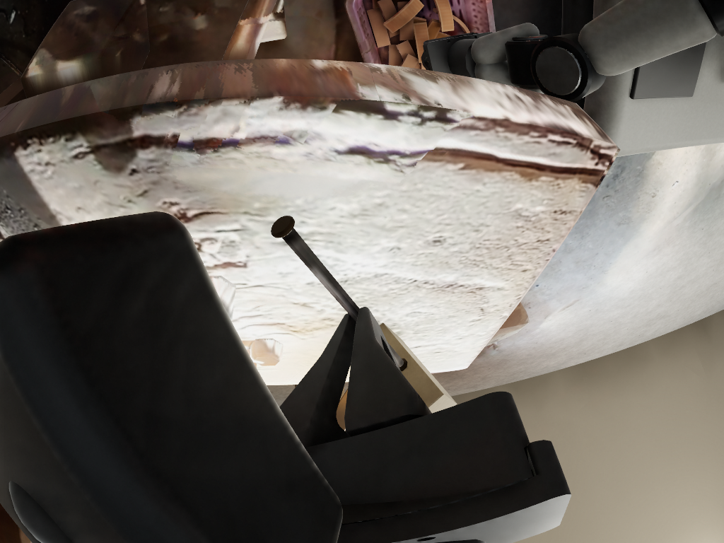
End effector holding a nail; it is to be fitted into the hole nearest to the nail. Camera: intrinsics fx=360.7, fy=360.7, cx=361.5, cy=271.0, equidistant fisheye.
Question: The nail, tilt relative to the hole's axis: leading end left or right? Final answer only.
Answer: left
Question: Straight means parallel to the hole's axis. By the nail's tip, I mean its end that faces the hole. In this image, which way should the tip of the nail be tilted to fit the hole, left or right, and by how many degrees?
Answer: Right, 4 degrees
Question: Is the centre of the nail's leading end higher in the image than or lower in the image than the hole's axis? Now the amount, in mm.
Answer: 4.6 mm lower
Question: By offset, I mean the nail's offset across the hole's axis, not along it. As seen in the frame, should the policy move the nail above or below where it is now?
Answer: Above
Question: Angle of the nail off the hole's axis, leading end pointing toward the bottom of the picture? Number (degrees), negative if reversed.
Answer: 4
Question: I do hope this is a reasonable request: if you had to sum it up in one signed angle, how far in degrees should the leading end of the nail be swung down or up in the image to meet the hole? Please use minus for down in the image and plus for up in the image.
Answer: +4°
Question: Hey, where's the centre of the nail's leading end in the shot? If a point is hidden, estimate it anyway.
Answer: (399, 363)
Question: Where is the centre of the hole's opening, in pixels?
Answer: (400, 364)
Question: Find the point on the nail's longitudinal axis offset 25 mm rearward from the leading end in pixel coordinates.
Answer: (384, 345)
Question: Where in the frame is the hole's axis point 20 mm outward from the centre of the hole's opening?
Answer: (387, 354)
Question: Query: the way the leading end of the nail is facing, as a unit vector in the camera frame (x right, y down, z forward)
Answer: [0.40, 0.56, 0.72]
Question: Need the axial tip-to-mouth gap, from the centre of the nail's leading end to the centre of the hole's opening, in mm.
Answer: 15.4
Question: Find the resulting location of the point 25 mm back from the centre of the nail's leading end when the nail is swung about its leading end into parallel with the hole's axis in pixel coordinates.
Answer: (381, 349)
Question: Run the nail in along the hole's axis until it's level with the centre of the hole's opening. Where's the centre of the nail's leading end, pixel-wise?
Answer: (409, 370)
